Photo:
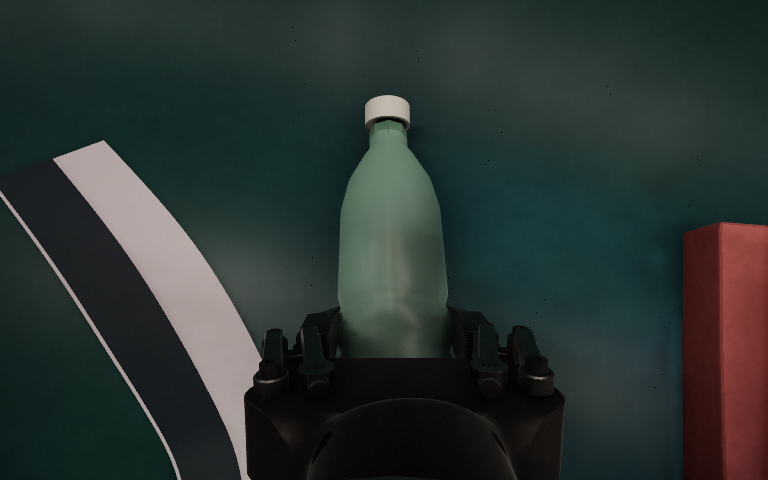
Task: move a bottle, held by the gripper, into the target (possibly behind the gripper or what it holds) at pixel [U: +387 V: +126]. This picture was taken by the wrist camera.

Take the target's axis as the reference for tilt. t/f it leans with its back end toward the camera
true
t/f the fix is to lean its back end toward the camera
false
